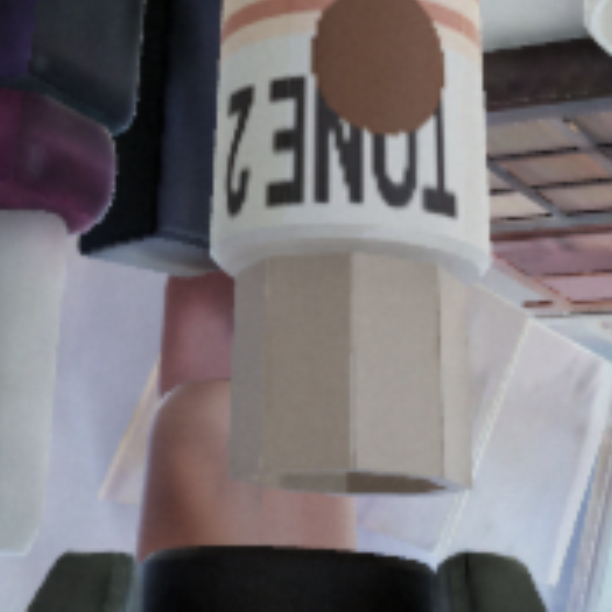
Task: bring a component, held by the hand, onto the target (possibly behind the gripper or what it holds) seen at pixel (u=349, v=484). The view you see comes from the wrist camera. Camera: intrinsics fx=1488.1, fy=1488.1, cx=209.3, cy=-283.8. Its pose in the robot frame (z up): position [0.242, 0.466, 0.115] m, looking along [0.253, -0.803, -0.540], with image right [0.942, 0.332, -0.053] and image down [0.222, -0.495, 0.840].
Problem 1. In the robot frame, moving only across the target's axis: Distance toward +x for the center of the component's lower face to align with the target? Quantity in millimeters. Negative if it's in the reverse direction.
1
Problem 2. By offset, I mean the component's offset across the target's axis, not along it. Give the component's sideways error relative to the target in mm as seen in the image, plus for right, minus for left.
-4 mm
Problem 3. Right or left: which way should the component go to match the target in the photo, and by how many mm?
Right, 4 mm
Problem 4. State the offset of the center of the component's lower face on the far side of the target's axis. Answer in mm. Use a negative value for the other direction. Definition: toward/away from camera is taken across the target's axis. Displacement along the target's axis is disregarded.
7
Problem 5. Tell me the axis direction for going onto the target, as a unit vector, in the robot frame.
[0.00, 0.00, -1.00]
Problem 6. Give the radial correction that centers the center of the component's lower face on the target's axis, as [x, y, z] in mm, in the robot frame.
[0.7, 8.1, 0.0]
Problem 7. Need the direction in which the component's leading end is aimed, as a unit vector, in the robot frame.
[0.00, -0.03, -1.00]
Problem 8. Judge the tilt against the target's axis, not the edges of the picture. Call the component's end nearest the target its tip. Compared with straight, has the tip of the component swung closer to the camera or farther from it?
farther
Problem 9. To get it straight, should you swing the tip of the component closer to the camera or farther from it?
closer
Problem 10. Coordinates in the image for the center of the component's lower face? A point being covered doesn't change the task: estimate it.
(289, 561)
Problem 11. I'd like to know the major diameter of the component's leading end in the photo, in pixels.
301
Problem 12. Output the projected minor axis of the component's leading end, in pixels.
31
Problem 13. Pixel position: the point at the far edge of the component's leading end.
(291, 576)
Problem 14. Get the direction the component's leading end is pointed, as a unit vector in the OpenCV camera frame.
[0.04, -0.82, 0.57]
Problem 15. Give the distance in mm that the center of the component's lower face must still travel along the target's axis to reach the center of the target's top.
4 mm
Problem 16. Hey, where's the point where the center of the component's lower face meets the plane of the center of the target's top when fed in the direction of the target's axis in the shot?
(291, 492)
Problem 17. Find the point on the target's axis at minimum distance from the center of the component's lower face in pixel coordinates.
(349, 557)
